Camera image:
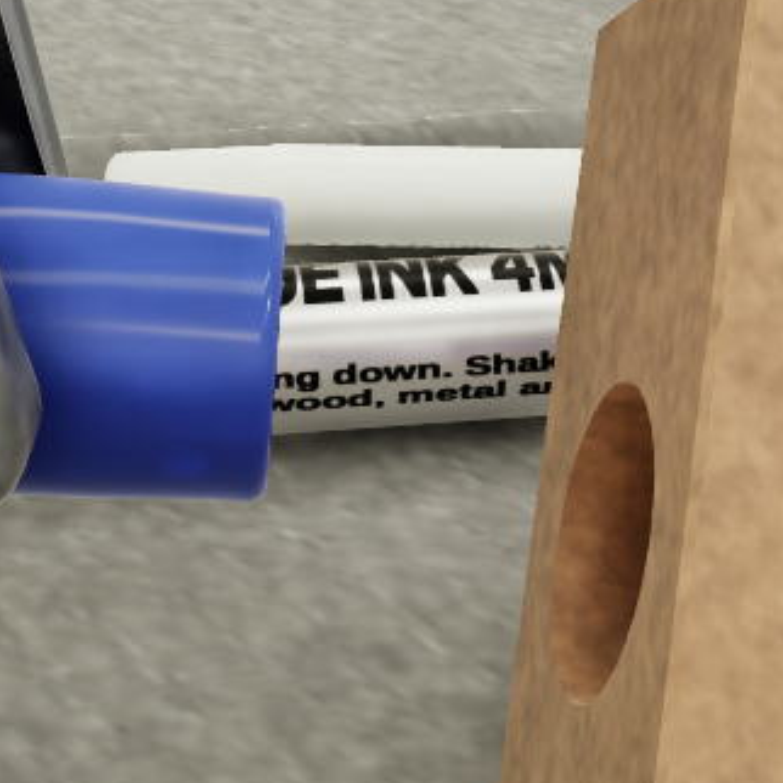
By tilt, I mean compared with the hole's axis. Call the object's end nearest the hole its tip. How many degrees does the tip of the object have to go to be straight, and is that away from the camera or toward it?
9.5°, away from the camera
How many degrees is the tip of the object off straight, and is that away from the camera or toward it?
9.5°, toward the camera
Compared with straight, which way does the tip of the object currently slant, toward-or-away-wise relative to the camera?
Toward the camera
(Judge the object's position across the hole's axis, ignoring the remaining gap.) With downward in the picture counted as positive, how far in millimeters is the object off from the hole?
-8.1 mm
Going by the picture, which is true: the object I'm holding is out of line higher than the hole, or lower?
higher
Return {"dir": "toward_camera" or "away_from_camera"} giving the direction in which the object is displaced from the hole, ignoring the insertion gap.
{"dir": "toward_camera"}
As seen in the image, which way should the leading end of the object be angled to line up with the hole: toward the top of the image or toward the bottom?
bottom
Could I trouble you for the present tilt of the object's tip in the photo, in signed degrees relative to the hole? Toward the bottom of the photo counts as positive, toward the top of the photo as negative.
-5.5°
